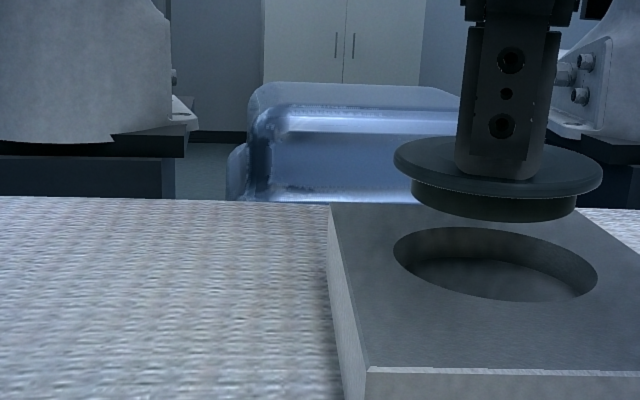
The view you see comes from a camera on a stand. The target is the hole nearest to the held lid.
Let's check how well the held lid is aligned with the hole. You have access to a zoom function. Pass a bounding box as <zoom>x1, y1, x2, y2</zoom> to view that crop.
<zoom>280, 40, 640, 400</zoom>
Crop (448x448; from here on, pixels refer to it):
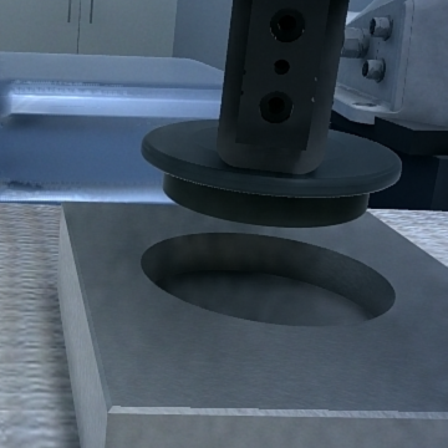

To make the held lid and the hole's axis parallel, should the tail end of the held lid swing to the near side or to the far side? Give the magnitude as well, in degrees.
far side, 1 degree

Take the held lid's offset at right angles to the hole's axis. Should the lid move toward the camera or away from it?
away

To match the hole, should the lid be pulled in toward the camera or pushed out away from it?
Pushed out

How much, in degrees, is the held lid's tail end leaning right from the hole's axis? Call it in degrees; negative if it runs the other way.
-1

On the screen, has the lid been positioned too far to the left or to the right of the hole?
It has been positioned too far to the left.

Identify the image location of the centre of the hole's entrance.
(263, 272)

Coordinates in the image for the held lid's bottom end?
(261, 194)

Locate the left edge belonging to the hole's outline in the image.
(142, 254)

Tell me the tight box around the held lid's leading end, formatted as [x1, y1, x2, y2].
[162, 168, 366, 228]

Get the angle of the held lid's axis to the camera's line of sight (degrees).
74 degrees

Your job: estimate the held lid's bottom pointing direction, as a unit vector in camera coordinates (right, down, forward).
[-0.03, 0.95, 0.30]

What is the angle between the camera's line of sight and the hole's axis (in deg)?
70 degrees

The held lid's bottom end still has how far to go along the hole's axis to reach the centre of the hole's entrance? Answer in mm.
21 mm

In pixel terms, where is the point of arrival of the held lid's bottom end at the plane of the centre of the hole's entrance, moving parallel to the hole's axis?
(251, 274)
